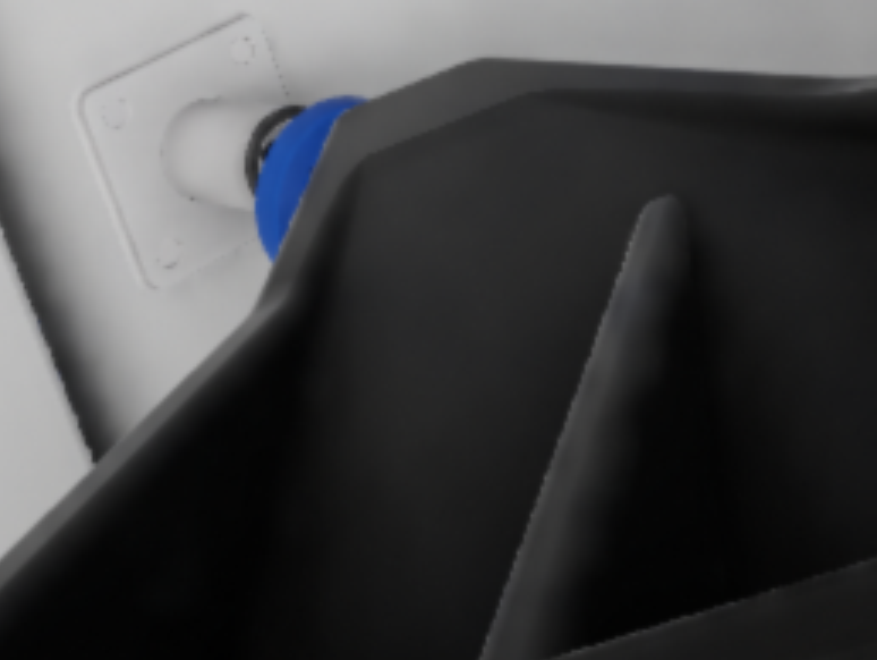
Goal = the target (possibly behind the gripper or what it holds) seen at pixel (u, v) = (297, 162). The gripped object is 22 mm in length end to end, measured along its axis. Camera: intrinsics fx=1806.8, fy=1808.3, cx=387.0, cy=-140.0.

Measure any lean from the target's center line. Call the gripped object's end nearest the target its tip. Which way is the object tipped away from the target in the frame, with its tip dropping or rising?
rising

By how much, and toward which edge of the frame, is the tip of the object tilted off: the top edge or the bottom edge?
6° toward the top edge

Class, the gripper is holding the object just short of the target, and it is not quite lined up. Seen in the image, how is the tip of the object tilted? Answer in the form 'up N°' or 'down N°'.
up 6°

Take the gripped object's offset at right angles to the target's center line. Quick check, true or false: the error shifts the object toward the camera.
False

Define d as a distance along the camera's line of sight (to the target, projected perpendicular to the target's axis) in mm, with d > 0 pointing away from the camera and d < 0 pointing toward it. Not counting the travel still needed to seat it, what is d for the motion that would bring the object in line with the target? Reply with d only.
-1.4

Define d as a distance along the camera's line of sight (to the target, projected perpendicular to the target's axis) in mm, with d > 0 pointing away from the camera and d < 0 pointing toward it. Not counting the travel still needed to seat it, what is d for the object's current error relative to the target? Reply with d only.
1.4

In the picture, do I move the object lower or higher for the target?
Move it higher in the picture.

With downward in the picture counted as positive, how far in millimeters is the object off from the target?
+1.8 mm

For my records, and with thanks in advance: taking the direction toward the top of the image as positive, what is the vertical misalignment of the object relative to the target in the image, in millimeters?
-1.8 mm
